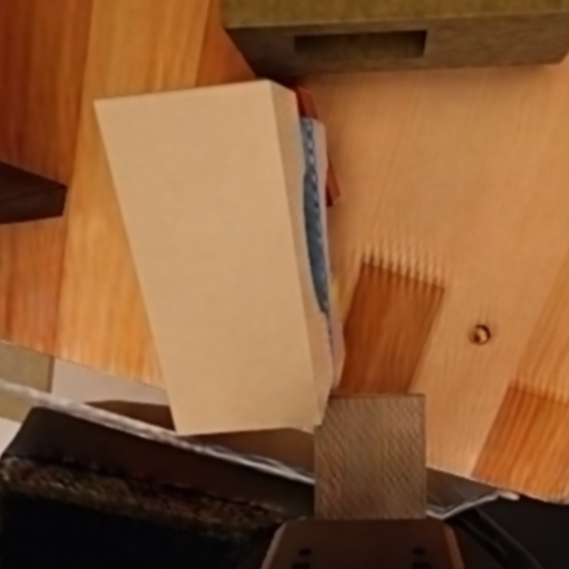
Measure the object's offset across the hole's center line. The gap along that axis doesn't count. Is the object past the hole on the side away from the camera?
Yes

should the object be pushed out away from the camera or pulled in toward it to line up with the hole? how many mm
pulled in toward the camera, 6.6 mm

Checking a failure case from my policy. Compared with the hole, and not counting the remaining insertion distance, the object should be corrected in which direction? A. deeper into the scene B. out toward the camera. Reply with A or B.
B

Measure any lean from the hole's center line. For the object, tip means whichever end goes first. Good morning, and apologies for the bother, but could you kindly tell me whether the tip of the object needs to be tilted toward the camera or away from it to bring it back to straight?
Toward

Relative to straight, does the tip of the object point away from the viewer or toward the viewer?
away
